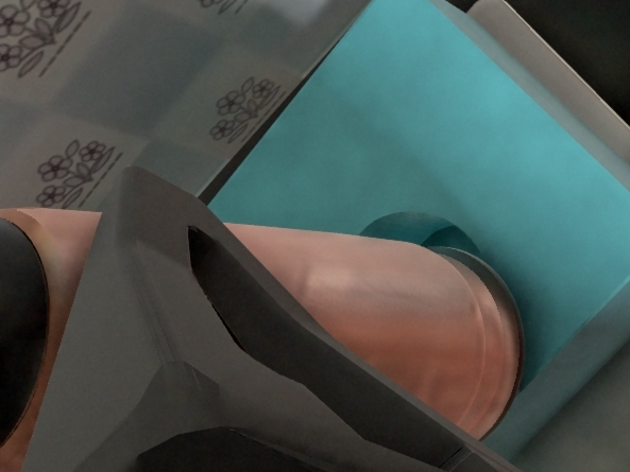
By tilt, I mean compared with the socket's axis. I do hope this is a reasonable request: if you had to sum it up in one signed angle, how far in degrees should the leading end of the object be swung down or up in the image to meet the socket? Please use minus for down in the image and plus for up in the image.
+2°
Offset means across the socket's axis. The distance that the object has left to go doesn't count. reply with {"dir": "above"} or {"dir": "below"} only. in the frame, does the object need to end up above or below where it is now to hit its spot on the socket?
{"dir": "above"}
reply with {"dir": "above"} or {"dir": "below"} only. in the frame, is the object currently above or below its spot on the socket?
{"dir": "below"}
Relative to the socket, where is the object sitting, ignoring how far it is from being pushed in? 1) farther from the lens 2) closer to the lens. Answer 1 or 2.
2
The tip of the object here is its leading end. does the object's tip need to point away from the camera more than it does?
yes
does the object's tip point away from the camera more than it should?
no
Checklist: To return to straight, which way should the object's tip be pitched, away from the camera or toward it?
The tip should be pitched 3° away from the camera.
